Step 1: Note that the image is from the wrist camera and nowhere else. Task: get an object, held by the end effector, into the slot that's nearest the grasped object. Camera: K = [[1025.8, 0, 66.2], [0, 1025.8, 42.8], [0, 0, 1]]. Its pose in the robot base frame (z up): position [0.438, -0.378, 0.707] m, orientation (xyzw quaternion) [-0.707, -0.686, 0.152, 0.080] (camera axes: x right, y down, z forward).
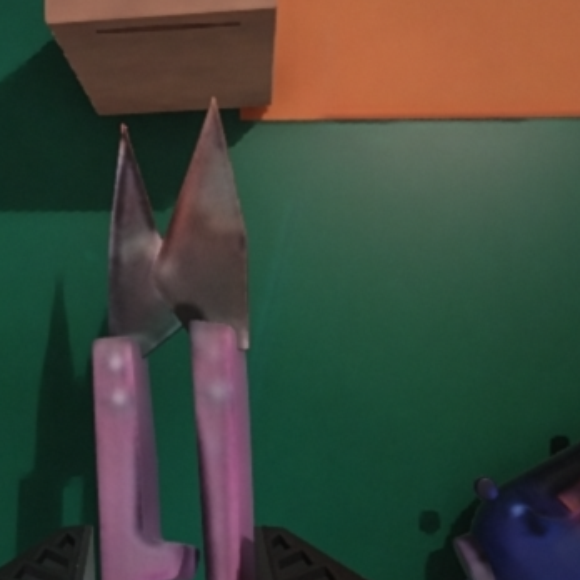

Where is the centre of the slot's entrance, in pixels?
(167,27)
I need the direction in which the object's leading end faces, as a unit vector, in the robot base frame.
[-0.97, 0.00, -0.23]
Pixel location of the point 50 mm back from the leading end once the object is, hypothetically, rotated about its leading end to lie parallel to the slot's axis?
(180,388)
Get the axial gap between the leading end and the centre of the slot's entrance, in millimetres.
17 mm
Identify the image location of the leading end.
(168,110)
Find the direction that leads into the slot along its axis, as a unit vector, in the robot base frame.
[-1.00, 0.00, 0.00]
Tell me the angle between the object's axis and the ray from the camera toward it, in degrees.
62 deg
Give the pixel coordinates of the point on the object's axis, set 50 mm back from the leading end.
(181,379)
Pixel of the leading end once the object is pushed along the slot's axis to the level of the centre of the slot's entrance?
(164,27)
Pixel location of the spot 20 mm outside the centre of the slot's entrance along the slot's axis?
(172,127)
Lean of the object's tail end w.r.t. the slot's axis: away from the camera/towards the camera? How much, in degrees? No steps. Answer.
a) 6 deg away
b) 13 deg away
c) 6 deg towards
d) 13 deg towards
d
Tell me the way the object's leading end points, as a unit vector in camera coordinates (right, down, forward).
[0.01, -0.85, 0.53]
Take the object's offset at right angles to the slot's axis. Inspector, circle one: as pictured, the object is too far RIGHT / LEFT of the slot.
Left
